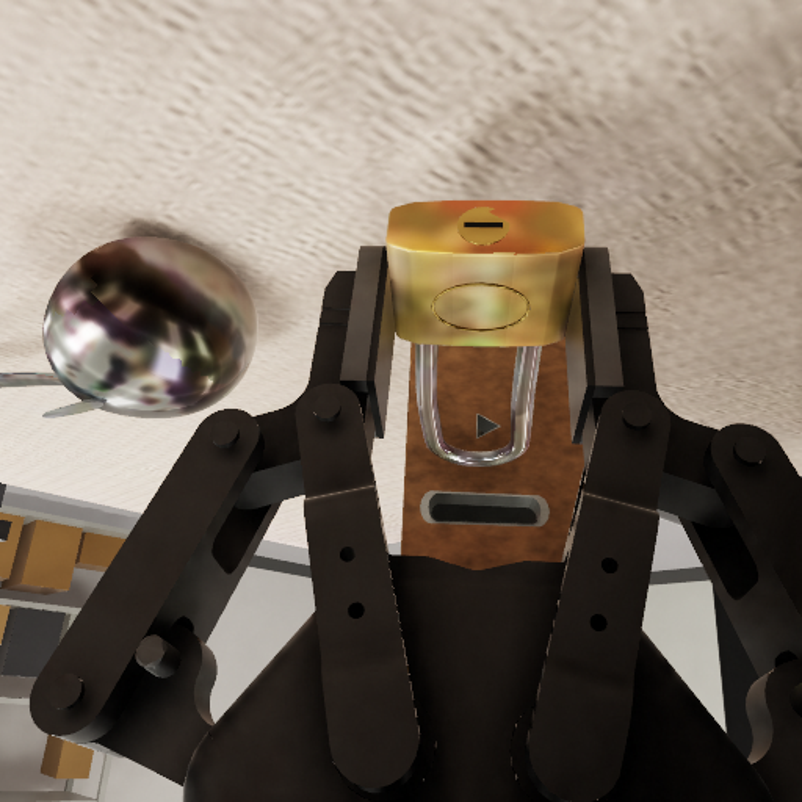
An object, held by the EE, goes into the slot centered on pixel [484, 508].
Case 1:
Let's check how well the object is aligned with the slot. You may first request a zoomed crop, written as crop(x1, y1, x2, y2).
crop(280, 170, 740, 630)
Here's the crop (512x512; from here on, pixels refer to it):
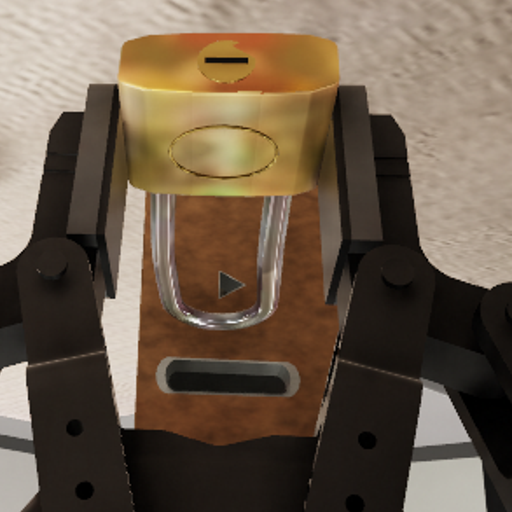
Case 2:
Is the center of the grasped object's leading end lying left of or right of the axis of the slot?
left
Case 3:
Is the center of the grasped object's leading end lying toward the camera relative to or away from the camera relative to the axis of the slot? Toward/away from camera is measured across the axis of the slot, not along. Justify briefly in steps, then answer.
Leading end at [219, 326], slot at [227, 376]
Gap along the axis ≈ 12.3 mm
Pushed straight in, it lands at [218, 339]
Its miss has a component of 36.4 px away from the camera
Scale that way ≈ 3.35 px/mm
Offset = 36.4 / 3.35 = 10.9 mm
=> away
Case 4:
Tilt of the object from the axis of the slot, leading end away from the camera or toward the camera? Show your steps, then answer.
If it were straight, the object would be seen about 18° from end-on
It's seen about 28° from end-on
Its tail end leans 28 - 18 = 10° away from the camera, so its leading end points toward the camera
=> toward
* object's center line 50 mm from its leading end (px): [222, 223]
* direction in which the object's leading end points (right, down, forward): [0.07, 0.54, 0.84]
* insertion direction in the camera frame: [0.08, 0.38, 0.92]
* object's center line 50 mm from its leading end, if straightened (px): [222, 258]
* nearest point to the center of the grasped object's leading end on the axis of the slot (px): [228, 365]
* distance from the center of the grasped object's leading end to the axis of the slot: 11.4 mm
